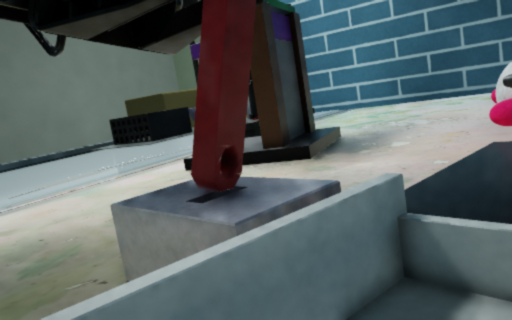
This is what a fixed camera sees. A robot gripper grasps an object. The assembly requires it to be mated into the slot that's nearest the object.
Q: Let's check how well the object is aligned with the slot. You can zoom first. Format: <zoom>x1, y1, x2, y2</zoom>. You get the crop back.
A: <zoom>10, 0, 320, 310</zoom>
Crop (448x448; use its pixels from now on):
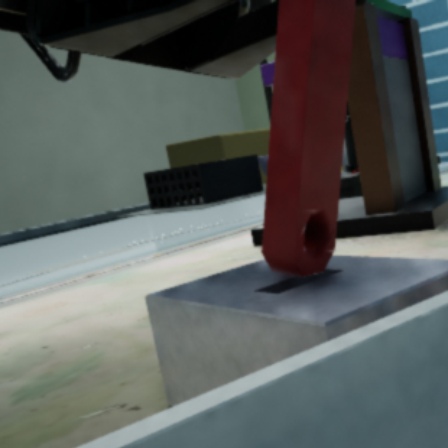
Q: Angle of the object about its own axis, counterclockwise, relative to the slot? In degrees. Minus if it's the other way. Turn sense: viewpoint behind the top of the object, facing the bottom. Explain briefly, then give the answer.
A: Across its bottom, its midline runs from (282, 269) to (314, 274)
Matched to the slot, that would run from (286, 268) to (310, 275)
So it's rolled about 20° counterclockwise
Answer: 20
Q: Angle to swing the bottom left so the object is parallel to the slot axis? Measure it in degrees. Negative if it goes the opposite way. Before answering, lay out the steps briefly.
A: Bottom at (298, 271)
50 mm back along its center line: (314, 62)
If it were straight, that would be at (261, 63)
The difference has a component of 52.7 px right
At about 4.29 px/mm, that's 52.7 / 4.29 = 12.3 mm
Its top leans asin(12.3 / 50) = 14° that way, so its bottom points left
Answer: -14
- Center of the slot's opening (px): (299, 280)
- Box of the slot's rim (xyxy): [253, 268, 344, 293]
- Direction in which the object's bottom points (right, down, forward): [-0.09, 0.99, 0.12]
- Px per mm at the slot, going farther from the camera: 0.8
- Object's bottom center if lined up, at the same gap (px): (298, 272)
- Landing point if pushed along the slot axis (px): (299, 279)
